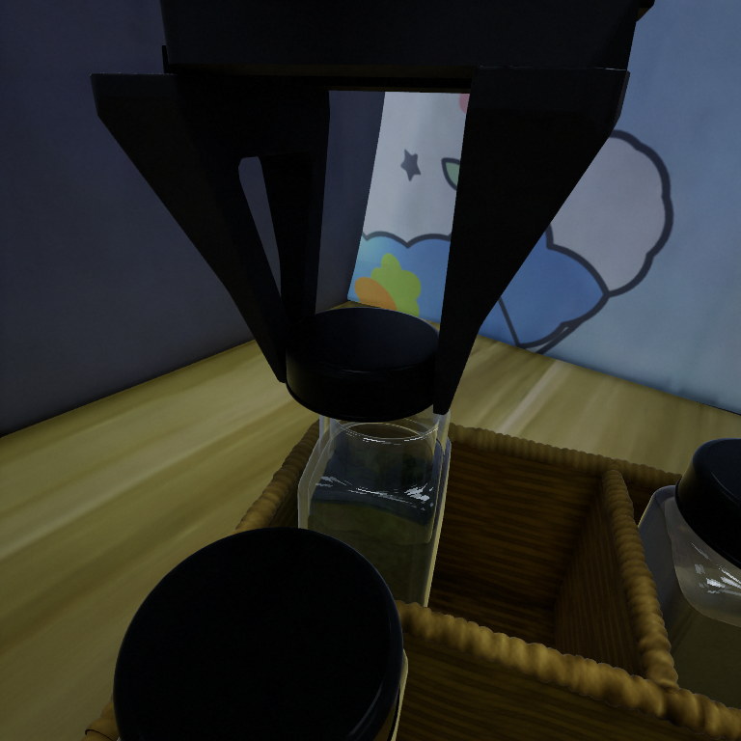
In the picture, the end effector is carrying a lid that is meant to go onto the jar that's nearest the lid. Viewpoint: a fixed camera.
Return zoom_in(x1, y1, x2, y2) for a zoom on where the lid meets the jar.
zoom_in(190, 190, 540, 540)
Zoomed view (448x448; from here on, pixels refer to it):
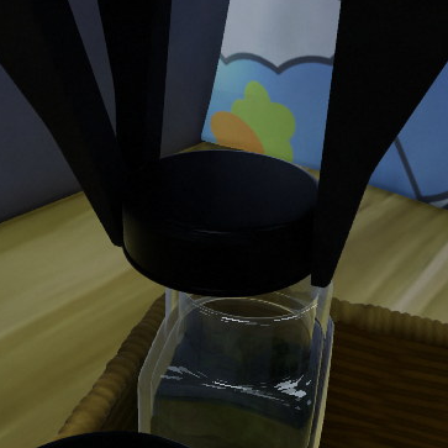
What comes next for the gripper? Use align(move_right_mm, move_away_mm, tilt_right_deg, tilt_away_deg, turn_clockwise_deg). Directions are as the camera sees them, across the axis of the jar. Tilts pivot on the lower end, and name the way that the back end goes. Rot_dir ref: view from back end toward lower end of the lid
align(6.6, 0.3, 2, 1, 0)
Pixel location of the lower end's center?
[223, 240]
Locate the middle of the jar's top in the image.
[250, 272]
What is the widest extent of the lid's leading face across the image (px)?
201
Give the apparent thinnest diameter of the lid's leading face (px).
101
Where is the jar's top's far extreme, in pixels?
[252, 233]
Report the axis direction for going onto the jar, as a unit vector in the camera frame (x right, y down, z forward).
[-0.07, 0.88, 0.47]
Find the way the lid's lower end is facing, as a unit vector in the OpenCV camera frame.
[-0.04, 0.88, 0.48]
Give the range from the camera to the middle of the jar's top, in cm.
13.4 cm
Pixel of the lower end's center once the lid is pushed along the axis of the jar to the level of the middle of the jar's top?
[221, 270]
